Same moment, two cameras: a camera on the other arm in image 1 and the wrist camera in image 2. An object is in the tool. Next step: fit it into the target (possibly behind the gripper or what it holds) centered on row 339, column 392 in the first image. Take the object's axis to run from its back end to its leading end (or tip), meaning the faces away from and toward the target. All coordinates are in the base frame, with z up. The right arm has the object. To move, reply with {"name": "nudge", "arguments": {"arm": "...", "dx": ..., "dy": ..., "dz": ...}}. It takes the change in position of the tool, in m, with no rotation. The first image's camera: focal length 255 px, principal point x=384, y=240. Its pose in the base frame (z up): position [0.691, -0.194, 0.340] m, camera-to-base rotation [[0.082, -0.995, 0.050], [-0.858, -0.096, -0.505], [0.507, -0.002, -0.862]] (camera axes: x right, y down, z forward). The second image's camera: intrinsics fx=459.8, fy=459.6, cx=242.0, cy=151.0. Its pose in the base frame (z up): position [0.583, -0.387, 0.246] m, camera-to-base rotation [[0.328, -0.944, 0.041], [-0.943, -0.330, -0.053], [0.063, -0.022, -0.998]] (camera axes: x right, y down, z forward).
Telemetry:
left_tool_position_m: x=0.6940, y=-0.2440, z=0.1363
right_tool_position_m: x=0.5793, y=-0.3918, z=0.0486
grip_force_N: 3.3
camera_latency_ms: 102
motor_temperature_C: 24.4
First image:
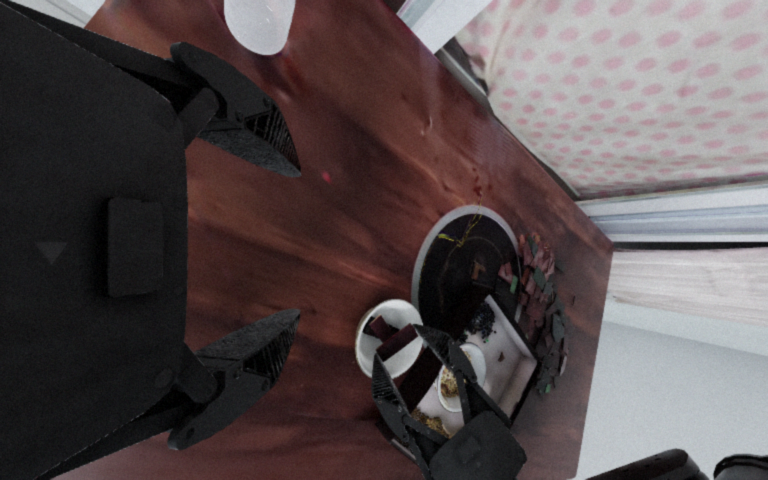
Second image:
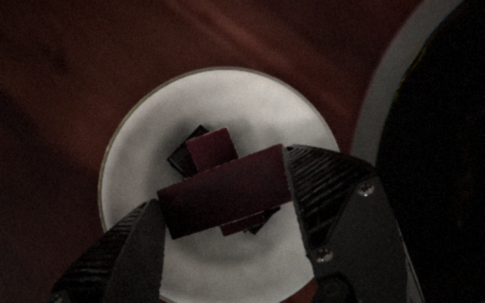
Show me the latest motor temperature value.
24.4 C
